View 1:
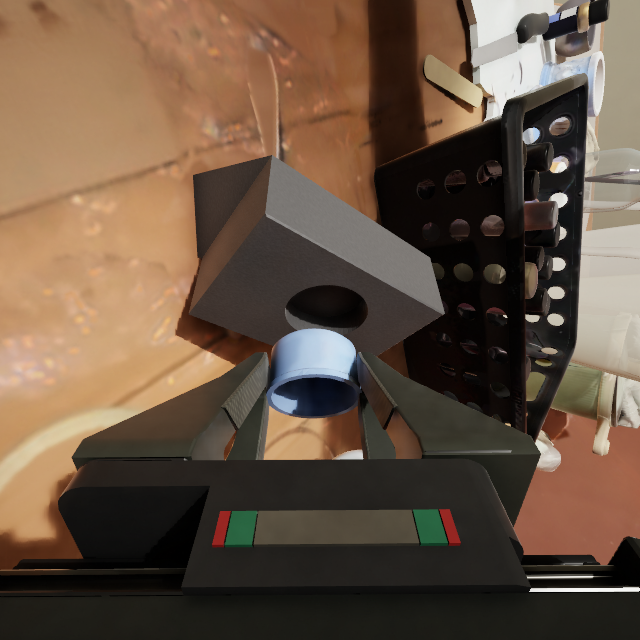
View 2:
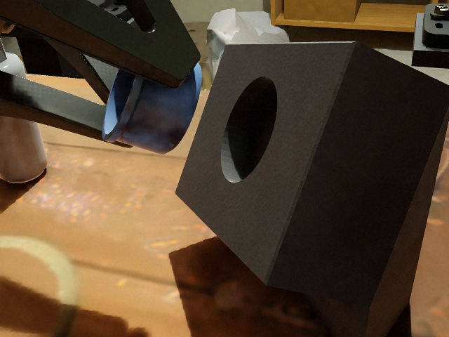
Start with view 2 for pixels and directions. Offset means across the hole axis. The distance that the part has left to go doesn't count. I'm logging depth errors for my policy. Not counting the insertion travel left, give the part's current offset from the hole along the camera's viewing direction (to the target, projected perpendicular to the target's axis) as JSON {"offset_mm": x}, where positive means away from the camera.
{"offset_mm": 6.5}
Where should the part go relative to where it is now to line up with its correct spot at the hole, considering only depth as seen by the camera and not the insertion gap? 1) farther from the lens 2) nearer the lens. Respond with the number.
2
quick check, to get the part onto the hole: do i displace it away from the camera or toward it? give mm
toward the camera, 6.5 mm
